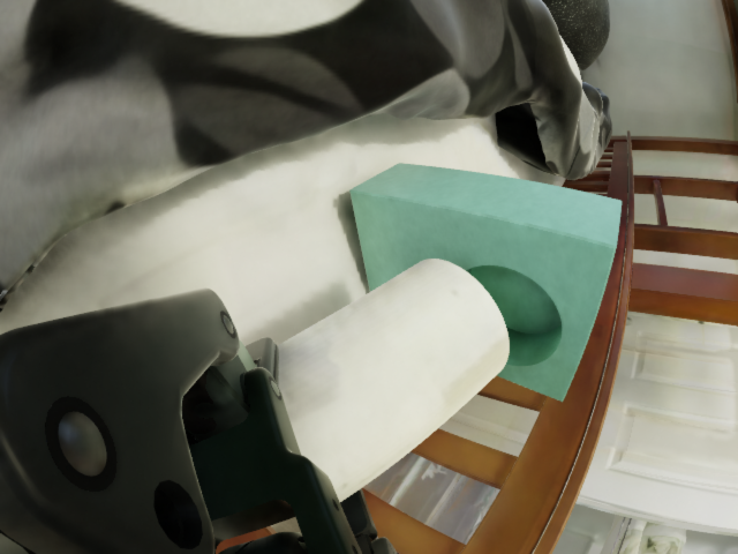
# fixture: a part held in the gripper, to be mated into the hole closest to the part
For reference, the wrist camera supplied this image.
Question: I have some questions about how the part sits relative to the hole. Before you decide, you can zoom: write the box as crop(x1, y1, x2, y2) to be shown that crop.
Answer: crop(210, 70, 640, 500)
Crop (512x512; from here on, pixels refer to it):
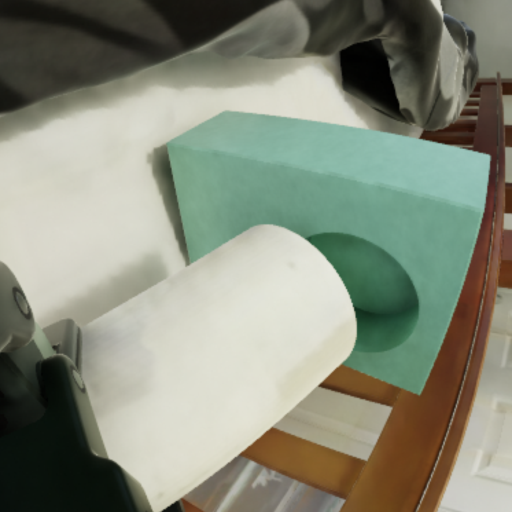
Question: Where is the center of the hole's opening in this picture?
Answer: (348, 298)
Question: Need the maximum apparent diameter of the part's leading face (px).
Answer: 162 px
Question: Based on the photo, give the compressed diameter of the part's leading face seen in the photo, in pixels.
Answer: 89 px
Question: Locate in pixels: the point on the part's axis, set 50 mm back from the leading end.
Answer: (187, 373)
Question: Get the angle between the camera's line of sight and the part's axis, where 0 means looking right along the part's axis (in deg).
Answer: 57.2°
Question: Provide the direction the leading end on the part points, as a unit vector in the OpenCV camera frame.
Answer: [0.79, -0.44, 0.42]
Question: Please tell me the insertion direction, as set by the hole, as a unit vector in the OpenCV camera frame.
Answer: [0.63, -0.53, 0.57]
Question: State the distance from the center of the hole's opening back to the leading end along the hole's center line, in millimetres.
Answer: 21.1 mm
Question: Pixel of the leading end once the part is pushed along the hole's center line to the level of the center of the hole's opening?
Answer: (315, 267)
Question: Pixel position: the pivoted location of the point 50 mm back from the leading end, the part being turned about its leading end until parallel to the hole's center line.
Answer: (213, 393)
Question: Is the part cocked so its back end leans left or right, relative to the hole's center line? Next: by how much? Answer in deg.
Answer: Left, 13.0°
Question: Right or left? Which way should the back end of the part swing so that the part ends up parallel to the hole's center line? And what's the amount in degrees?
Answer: Right, 13.0°
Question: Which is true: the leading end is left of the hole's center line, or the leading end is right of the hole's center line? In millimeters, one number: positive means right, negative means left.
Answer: -18.5
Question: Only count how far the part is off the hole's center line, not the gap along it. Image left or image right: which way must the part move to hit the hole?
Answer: Image right
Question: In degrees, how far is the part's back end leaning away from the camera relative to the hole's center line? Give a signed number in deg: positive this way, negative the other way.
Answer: 4.9
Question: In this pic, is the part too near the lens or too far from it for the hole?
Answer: Too near
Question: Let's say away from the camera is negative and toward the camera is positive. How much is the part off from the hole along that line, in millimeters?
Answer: +4.0 mm
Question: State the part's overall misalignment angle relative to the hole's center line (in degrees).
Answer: 13.9°
